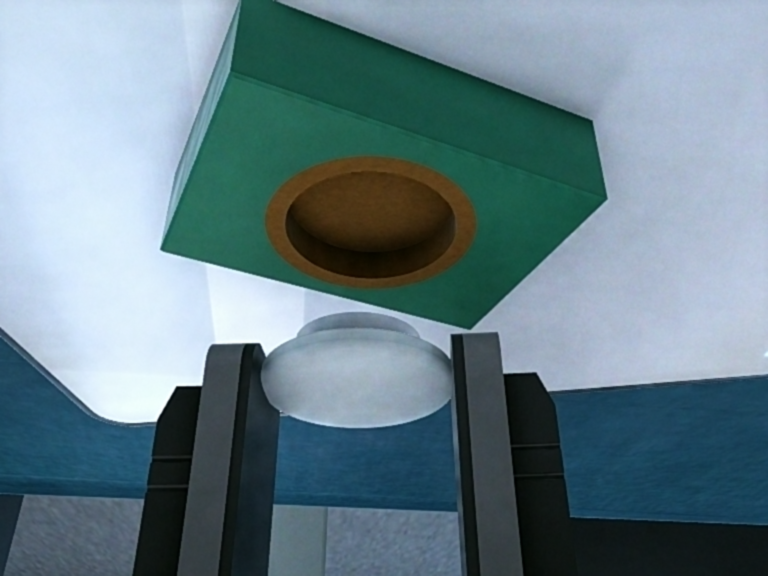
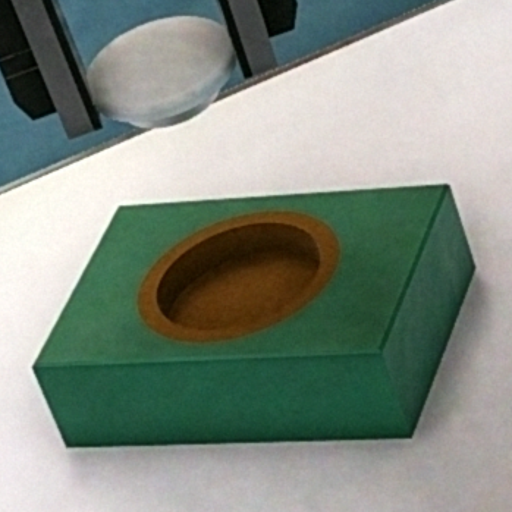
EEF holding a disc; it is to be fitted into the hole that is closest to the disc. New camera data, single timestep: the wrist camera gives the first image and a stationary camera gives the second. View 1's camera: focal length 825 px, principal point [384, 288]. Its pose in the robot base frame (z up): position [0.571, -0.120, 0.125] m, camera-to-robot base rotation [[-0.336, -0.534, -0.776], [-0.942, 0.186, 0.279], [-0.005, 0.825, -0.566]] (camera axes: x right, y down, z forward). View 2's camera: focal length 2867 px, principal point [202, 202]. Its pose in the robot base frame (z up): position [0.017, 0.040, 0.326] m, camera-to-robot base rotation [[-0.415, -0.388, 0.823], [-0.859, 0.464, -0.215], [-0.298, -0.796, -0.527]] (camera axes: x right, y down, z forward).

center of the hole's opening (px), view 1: [370, 229]
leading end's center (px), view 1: [358, 342]
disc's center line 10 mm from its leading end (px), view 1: [357, 402]
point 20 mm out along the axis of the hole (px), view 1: [369, 318]
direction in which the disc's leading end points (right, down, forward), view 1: [-0.01, -0.86, 0.52]
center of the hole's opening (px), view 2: [238, 275]
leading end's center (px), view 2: [171, 96]
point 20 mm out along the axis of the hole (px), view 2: [206, 190]
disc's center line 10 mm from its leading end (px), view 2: [155, 54]
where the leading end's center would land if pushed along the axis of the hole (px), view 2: [223, 237]
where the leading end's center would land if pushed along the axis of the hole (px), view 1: [362, 179]

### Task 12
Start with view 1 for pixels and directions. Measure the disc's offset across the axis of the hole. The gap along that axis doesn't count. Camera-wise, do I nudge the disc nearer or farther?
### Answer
farther

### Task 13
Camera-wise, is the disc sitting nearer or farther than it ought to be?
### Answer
nearer

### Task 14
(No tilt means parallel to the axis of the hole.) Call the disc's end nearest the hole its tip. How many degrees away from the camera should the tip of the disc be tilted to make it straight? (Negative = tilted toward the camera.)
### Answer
3°

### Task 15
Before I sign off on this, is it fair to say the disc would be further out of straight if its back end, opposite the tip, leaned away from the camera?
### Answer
Yes

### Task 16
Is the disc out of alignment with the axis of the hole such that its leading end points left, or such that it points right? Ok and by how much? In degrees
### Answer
1 degree left

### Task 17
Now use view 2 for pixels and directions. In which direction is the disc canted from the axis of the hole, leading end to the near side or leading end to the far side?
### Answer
far side

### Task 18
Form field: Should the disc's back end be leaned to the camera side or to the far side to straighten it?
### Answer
The back end should be leaned 3° to the far side.
